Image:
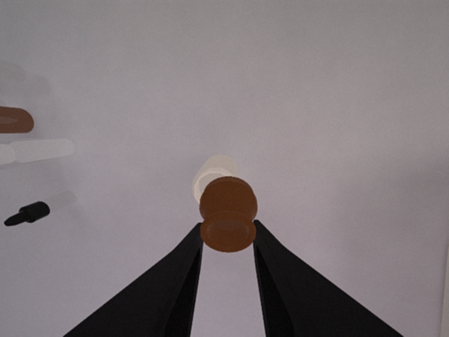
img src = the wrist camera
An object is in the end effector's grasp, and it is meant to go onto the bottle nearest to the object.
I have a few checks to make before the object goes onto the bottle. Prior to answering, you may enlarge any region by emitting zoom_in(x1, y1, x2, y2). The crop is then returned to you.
zoom_in(160, 140, 290, 270)
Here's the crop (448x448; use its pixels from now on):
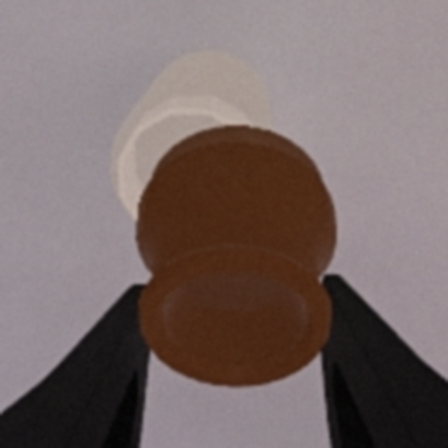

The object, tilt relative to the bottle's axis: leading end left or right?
Left

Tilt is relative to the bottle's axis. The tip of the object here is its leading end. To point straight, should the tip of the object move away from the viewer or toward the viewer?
away

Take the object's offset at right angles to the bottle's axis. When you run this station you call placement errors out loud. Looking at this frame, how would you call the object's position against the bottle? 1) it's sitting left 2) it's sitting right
2

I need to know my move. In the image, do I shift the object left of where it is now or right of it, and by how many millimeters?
Left of it, 11 mm

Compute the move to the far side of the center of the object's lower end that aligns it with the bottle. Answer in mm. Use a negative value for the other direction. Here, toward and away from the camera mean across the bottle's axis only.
0
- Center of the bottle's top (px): (191,178)
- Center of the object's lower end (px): (236,199)
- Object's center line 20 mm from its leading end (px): (235,267)
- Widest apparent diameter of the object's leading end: 176 px
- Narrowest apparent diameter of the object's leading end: 137 px
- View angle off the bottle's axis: 22°
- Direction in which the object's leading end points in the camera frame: [0.03, -0.49, 0.87]
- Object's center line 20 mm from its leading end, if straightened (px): (234,243)
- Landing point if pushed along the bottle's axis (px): (236,186)
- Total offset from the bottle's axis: 11 mm
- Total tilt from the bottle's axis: 16°
